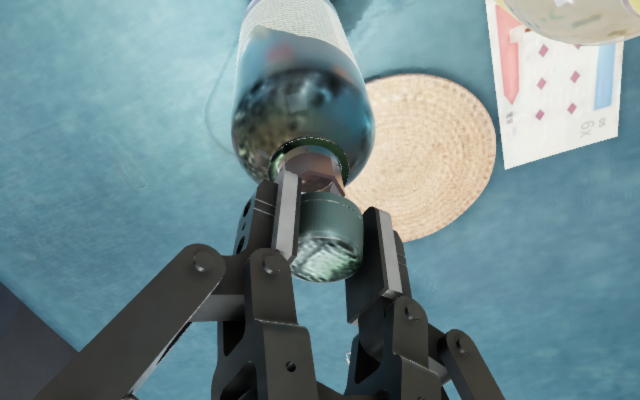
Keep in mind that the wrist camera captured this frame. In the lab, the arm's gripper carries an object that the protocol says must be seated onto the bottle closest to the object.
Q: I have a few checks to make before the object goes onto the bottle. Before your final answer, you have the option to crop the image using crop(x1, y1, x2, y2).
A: crop(240, 100, 390, 250)
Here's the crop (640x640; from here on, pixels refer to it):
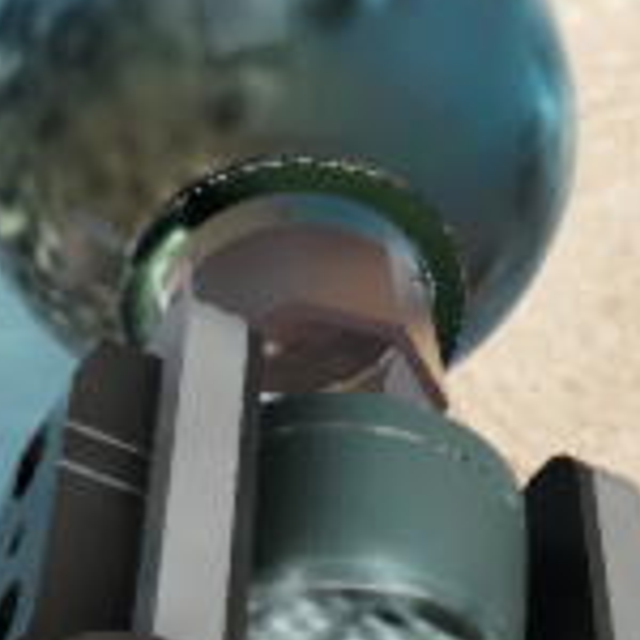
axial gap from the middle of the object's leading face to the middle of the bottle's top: 0.0076 m
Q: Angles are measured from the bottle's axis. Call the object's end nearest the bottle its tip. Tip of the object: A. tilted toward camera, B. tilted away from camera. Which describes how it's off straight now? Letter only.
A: A
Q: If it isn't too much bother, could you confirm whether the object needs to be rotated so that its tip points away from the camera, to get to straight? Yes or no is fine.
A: Yes
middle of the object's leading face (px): (349, 506)
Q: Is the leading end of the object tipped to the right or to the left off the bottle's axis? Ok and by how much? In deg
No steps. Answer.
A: 10° right
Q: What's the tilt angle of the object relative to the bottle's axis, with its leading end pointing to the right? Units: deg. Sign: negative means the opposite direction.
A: 10
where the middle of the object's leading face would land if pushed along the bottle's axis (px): (341, 452)
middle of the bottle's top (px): (308, 420)
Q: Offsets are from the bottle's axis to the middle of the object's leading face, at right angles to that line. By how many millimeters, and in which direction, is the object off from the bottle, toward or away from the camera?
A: 3.7 mm away from the camera
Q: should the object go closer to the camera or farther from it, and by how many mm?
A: closer to the camera, 3.7 mm
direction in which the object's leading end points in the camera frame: [0.06, -0.75, 0.66]
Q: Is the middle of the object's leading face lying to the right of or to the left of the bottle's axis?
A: right
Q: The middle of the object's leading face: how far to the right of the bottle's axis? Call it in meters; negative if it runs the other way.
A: 0.0024
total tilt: 16°
